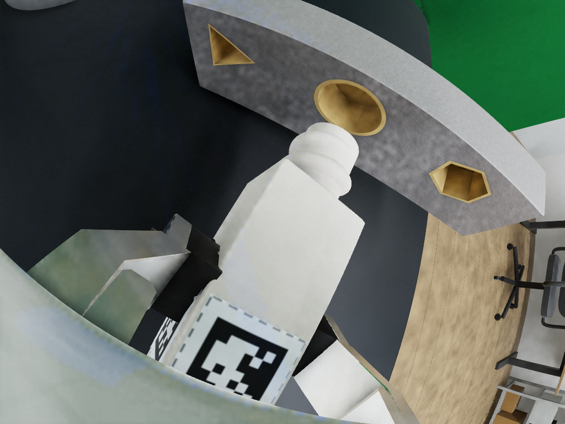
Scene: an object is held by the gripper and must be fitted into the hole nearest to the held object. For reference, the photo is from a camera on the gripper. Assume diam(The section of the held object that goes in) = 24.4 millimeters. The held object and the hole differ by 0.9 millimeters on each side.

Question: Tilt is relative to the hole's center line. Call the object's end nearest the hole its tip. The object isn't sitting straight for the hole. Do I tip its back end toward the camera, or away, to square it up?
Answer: Away
